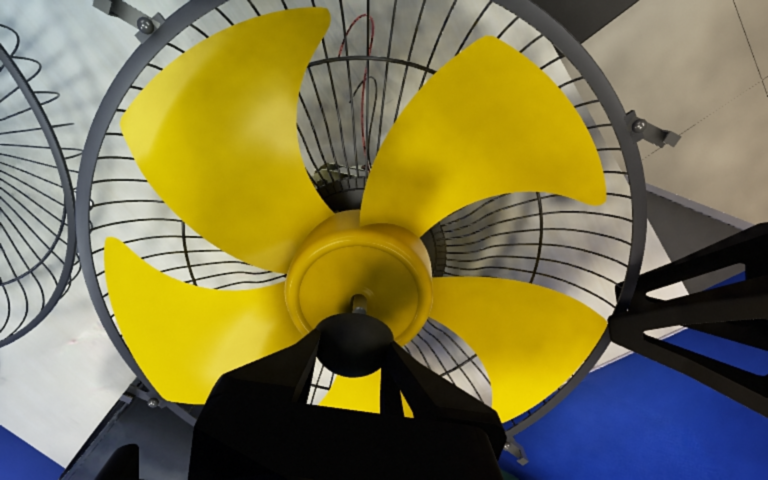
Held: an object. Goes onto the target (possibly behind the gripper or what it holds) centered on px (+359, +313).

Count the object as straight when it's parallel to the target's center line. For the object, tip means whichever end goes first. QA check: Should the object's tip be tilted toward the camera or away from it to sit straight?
The tip should be tilted 17° away from the camera.
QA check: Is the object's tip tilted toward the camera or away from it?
The tip is tilted 17° toward the camera.
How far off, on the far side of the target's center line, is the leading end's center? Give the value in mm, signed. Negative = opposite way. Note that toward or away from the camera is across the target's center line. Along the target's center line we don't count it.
5.8
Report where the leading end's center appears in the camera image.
[353, 338]
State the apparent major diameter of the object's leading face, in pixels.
80 px
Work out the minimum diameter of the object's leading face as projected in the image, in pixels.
48 px
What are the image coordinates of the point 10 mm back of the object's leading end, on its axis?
[351, 357]
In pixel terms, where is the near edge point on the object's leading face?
[355, 313]
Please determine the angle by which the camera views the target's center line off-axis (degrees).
34°
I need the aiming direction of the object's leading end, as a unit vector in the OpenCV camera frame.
[0.03, -0.64, 0.77]
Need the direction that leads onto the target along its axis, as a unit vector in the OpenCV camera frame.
[-0.01, -0.39, 0.92]
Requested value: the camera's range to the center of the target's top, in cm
18.5 cm
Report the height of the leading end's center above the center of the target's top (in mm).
11.8 mm
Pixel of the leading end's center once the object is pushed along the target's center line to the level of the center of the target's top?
[355, 323]
